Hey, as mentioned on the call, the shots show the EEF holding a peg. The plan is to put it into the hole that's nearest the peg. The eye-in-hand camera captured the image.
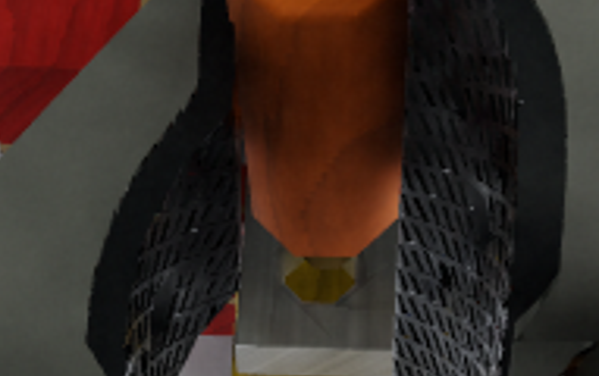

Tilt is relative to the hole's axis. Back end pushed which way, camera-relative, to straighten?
Away from the camera.
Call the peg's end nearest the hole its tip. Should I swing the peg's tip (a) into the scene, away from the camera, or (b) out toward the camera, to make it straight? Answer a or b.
b
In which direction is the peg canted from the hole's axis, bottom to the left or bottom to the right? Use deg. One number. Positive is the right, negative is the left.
1
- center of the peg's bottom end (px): [327, 254]
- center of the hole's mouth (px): [319, 265]
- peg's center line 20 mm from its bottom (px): [325, 170]
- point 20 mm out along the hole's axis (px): [319, 165]
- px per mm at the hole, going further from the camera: 9.1
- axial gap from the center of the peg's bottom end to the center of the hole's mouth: 2.4 mm
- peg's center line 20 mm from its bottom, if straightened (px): [328, 152]
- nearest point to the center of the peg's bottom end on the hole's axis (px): [319, 254]
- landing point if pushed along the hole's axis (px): [327, 264]
